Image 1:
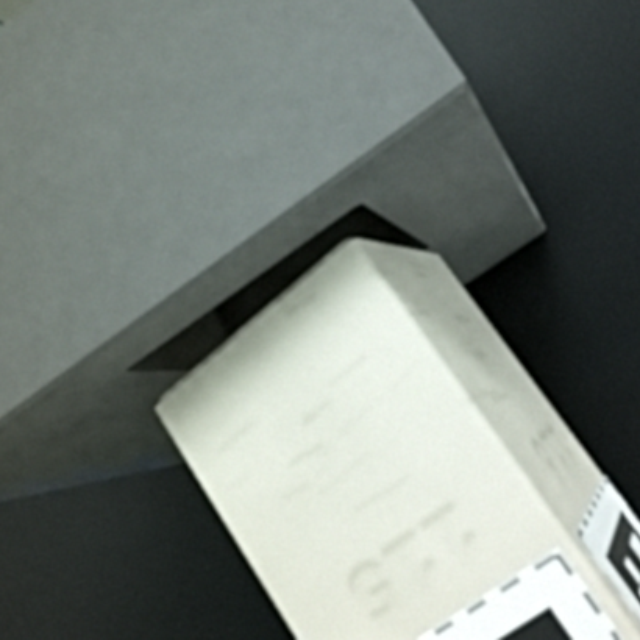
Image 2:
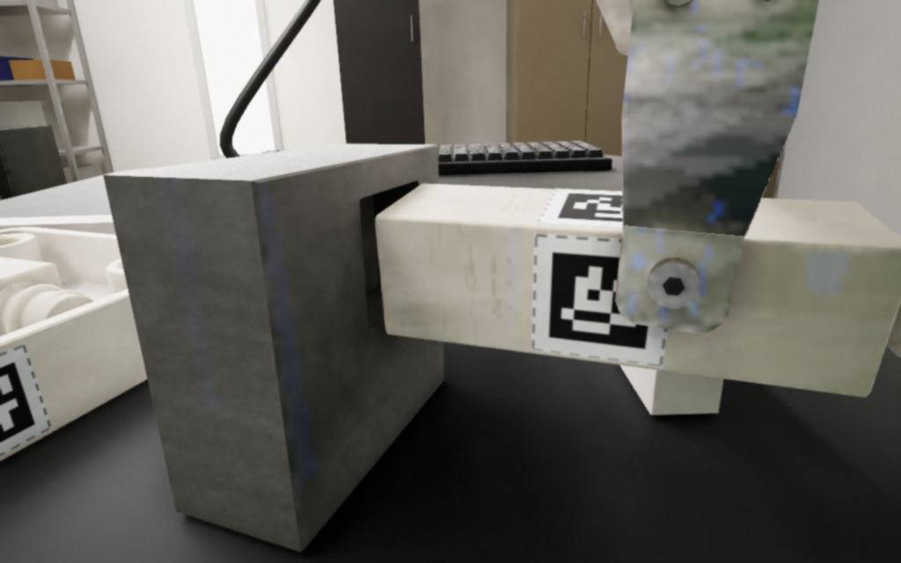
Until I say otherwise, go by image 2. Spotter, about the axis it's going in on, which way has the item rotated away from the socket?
Counterclockwise
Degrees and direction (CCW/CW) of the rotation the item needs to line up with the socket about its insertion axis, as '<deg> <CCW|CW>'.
6 CW
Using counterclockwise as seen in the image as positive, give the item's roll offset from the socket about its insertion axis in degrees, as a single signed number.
6
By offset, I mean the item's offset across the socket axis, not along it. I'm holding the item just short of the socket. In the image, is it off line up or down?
down
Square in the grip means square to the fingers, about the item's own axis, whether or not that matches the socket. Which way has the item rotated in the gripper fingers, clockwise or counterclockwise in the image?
Counterclockwise
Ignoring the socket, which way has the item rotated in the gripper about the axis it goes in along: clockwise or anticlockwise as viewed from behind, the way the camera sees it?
anticlockwise
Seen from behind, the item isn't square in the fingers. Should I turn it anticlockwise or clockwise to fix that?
clockwise
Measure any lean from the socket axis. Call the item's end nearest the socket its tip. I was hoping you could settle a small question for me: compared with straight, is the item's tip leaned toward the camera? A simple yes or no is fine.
Yes
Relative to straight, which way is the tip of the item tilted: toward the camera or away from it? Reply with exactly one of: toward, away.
toward
